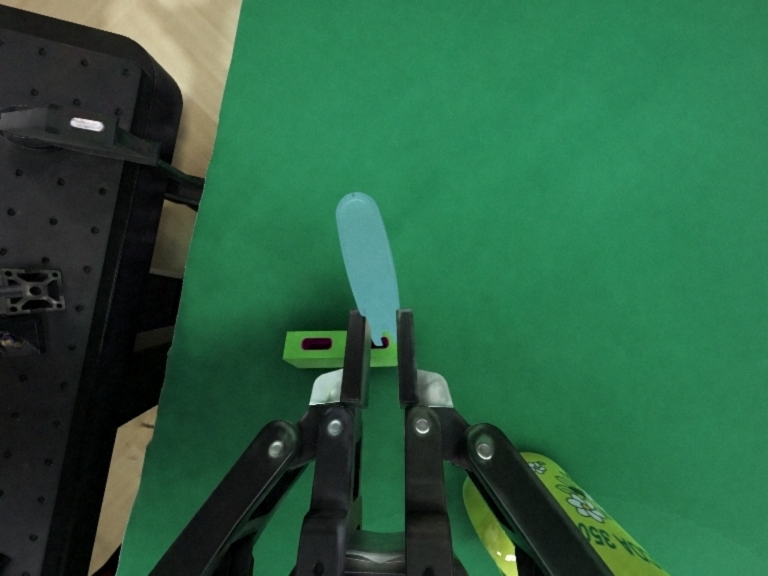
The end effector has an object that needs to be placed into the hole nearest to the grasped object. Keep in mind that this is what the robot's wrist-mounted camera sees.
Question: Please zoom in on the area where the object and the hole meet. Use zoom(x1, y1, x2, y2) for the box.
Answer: zoom(340, 280, 440, 380)
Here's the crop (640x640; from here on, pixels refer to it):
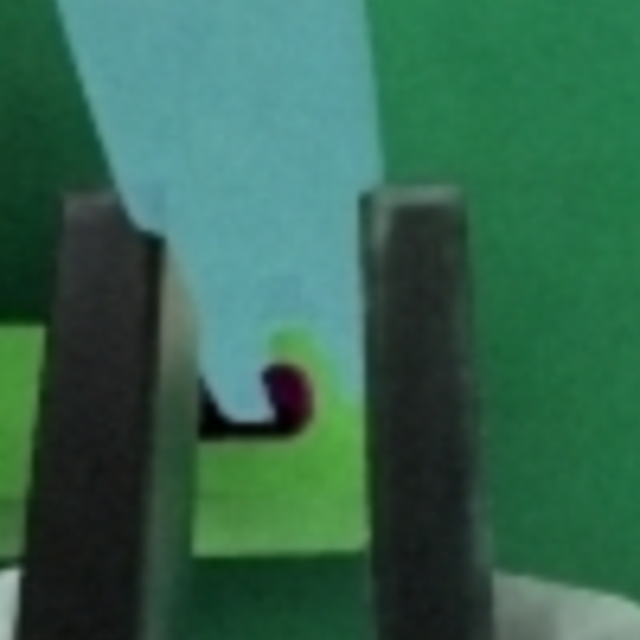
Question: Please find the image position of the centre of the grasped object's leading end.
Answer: (300, 381)
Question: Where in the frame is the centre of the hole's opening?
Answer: (215, 401)
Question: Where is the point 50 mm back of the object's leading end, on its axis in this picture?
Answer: (257, 194)
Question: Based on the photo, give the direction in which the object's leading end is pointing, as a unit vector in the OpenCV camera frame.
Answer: [0.07, 0.44, 0.89]
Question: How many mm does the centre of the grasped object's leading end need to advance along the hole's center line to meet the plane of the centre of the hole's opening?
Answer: Hard to tell when looking along the axis: roughly 3 to 20 mm. A side view would help.
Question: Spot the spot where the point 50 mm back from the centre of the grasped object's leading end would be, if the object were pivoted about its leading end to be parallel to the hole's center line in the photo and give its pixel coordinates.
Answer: (323, 184)
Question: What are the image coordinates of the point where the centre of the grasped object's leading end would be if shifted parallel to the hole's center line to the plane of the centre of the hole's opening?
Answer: (297, 409)
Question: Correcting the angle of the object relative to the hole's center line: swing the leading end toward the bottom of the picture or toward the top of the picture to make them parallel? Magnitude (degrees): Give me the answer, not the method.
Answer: Down, 1°
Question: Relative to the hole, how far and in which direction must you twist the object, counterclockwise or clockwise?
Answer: Twist it 11° clockwise.
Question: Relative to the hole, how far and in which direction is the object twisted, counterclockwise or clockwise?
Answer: It's twisted 11° counterclockwise.
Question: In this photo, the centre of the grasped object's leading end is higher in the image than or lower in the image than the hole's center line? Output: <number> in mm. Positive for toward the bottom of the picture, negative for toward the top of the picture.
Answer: 0.7
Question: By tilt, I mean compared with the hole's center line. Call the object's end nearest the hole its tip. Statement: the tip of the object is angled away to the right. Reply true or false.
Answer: true
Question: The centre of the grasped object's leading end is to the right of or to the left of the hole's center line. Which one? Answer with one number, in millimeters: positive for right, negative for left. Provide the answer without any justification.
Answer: 8.4
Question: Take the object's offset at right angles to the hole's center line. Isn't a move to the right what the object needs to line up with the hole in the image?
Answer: No
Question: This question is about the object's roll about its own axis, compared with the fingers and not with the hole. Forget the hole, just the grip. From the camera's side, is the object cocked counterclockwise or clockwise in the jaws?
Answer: counterclockwise
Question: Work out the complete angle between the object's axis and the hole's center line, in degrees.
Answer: 5°
